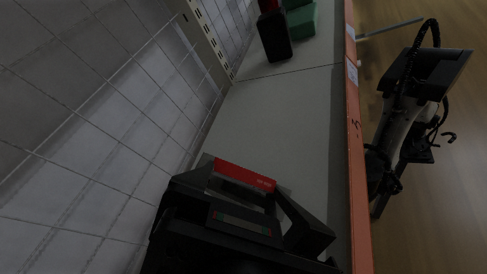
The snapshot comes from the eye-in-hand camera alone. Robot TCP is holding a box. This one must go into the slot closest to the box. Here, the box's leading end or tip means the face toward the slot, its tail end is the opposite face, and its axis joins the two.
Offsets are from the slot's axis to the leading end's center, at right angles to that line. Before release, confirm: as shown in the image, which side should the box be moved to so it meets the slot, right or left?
Right

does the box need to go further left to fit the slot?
no

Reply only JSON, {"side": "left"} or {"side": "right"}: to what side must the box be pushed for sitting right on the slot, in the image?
{"side": "right"}

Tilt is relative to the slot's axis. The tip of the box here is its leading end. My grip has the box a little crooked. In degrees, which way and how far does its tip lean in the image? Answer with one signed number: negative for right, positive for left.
9.9°

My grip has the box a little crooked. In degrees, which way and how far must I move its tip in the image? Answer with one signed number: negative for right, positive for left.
-9.9°

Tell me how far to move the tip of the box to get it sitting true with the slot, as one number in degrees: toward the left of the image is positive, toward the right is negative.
-9.9°

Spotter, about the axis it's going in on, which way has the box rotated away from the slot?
Counterclockwise

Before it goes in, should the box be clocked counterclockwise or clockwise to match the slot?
clockwise

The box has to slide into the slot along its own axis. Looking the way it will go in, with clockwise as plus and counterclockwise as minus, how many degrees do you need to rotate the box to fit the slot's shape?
+4.5°

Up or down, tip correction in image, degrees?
Down 3.8°

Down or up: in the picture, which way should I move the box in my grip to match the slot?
down

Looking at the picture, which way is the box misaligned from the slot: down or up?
Up
